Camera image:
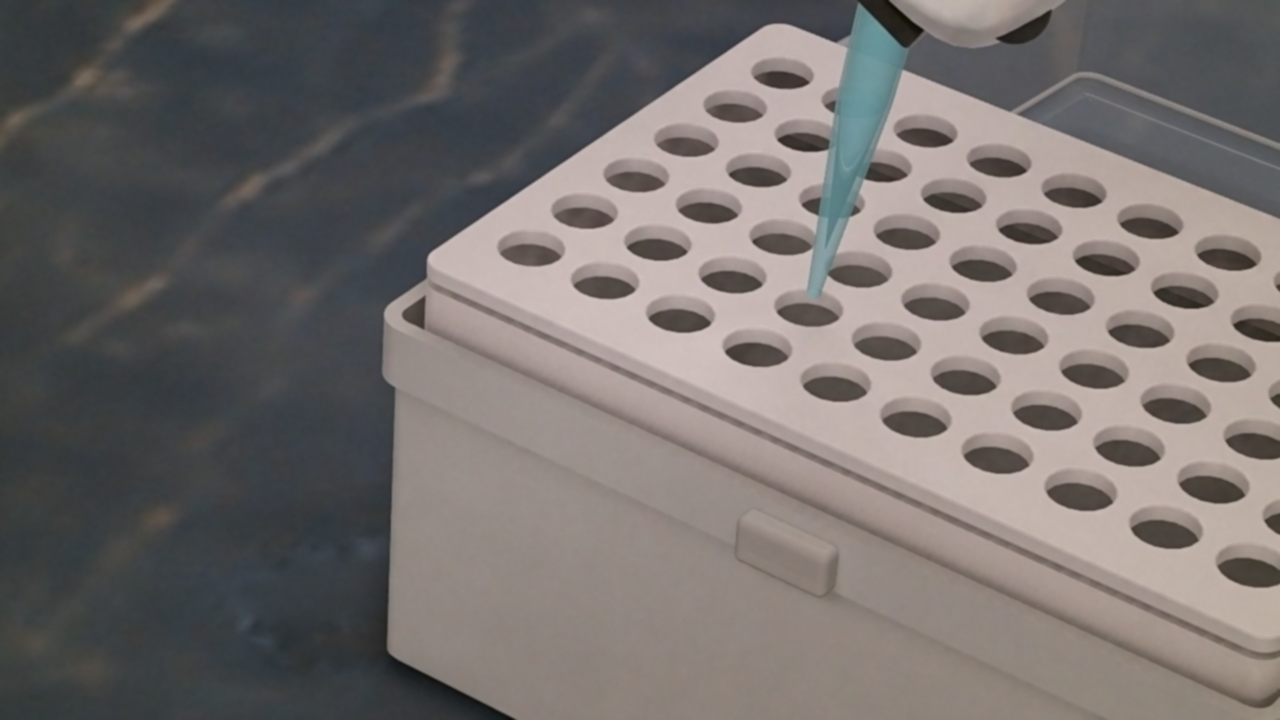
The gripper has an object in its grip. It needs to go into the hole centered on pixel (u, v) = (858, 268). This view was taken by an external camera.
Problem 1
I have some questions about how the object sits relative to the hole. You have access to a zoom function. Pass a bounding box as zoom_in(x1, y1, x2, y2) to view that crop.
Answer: zoom_in(590, 0, 1010, 420)
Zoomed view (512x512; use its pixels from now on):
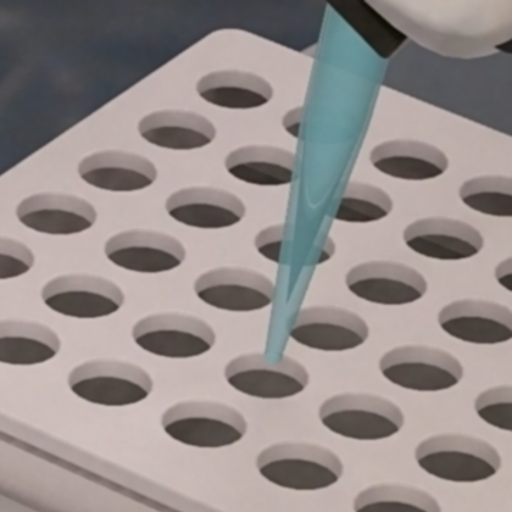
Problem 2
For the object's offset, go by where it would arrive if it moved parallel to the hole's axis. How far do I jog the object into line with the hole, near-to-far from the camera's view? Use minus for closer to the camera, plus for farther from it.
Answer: +6.8 mm
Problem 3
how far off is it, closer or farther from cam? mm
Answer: closer, 6.8 mm
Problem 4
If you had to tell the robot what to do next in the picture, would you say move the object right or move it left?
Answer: I'd say move it right.
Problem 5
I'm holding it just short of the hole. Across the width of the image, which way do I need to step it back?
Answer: To the right.
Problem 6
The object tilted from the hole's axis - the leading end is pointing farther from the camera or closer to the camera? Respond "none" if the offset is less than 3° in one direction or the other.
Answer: farther
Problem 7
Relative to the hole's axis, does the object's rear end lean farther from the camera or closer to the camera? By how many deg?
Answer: 11.6° closer
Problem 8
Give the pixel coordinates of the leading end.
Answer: [272, 358]
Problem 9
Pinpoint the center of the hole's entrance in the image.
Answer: [327, 327]
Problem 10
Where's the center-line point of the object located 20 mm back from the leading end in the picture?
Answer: [311, 206]
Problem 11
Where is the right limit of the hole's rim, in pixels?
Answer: [368, 331]
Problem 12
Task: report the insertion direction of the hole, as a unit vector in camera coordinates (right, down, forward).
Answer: [-0.06, 0.83, 0.56]
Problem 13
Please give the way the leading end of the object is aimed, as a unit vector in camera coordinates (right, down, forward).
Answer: [-0.15, 0.68, 0.72]
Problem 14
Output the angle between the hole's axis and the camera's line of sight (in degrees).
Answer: 57.4
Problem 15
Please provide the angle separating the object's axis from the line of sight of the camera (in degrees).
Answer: 45.7
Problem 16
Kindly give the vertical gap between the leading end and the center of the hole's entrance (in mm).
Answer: 0.3
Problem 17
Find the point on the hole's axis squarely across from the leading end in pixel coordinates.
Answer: [327, 325]
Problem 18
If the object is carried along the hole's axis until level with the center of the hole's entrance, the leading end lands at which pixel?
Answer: [272, 360]
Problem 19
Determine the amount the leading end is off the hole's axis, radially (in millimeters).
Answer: 8.3
